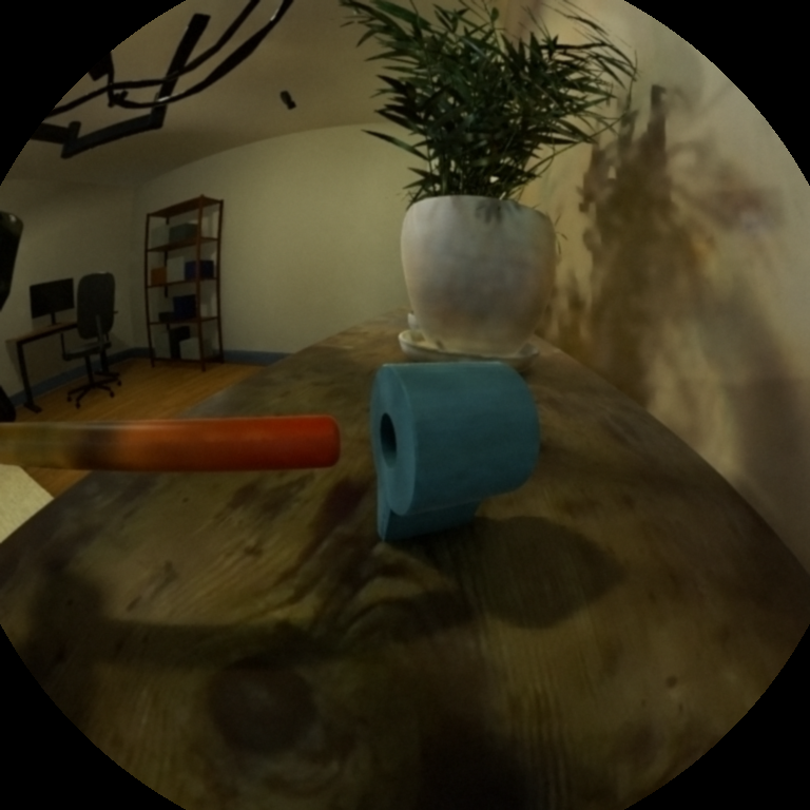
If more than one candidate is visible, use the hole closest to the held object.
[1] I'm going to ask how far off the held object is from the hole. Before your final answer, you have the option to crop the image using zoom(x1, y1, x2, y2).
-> zoom(130, 250, 460, 580)
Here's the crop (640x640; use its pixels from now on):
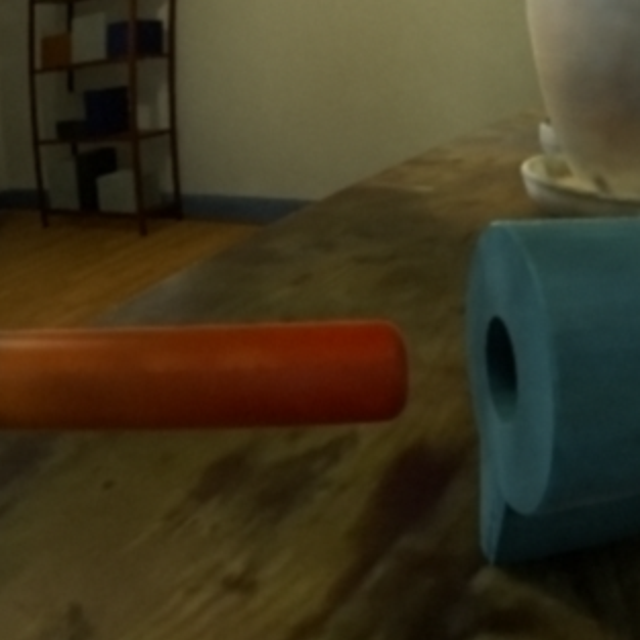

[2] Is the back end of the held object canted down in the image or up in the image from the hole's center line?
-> Up

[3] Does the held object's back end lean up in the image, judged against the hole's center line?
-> Yes

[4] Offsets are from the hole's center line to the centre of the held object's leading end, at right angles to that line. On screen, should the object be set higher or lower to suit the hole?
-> lower

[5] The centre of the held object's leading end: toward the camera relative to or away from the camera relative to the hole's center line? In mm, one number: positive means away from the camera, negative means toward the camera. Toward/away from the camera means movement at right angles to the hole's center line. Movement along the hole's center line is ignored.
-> -3.0

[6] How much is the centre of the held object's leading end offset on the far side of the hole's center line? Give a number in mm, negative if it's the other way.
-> -3.0

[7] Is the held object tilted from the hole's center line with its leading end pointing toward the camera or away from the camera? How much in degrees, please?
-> Away, 1°

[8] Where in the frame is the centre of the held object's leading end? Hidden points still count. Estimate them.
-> (405, 370)

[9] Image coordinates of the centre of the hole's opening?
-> (500, 370)

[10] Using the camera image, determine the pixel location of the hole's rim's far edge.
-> (486, 371)

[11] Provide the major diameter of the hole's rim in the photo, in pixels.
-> 109 px

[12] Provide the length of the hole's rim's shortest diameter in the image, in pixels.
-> 30 px

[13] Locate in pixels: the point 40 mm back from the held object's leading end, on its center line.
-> (81, 380)

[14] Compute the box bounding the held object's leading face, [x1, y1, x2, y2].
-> [399, 323, 413, 416]

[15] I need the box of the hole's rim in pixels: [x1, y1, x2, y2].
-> [485, 316, 517, 424]

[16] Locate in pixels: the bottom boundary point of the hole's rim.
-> (506, 425)

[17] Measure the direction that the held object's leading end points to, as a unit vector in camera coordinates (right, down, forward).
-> [0.94, -0.03, 0.34]

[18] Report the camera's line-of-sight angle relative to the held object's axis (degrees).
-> 82°

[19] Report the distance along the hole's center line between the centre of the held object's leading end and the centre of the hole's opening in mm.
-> 12.4 mm

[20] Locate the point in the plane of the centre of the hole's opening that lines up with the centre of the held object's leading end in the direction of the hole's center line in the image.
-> (505, 360)
